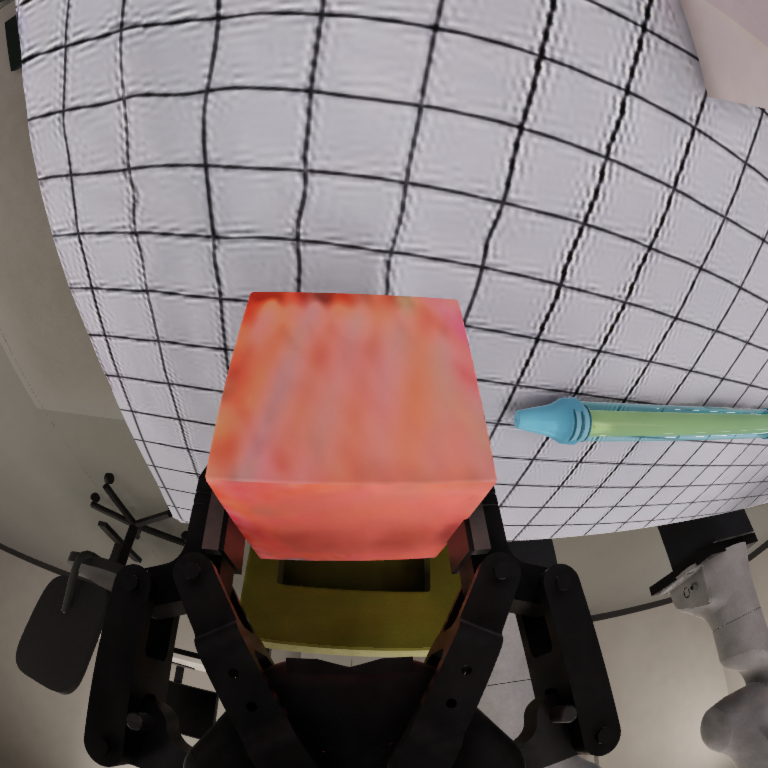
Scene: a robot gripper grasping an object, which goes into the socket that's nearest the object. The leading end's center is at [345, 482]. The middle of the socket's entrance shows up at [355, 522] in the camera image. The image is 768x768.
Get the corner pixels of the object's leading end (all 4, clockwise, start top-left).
[269, 414], [420, 416], [438, 558], [253, 559]

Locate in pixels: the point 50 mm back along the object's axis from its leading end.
[347, 411]

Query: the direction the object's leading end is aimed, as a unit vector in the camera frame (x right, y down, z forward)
[-0.10, 0.65, 0.76]

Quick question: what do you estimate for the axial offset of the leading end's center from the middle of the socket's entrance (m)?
0.0375 m

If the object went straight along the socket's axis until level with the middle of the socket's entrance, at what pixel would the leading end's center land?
[344, 522]

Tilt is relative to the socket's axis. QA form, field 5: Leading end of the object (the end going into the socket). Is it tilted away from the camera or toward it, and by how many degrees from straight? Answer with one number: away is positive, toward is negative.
7.1°

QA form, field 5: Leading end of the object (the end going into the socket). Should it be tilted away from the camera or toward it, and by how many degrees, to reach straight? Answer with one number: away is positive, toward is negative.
-7.1°

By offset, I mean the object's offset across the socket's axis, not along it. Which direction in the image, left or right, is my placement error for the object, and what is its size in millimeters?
Left, 5.3 mm

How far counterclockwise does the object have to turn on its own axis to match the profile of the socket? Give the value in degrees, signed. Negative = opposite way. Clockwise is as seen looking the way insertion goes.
-4.1

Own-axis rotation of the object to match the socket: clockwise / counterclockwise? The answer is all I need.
Clockwise

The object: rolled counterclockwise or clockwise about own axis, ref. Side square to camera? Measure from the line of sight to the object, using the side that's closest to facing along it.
Counterclockwise

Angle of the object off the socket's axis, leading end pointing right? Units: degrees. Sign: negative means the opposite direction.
-0.7

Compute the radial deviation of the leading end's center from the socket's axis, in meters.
0.0053 m
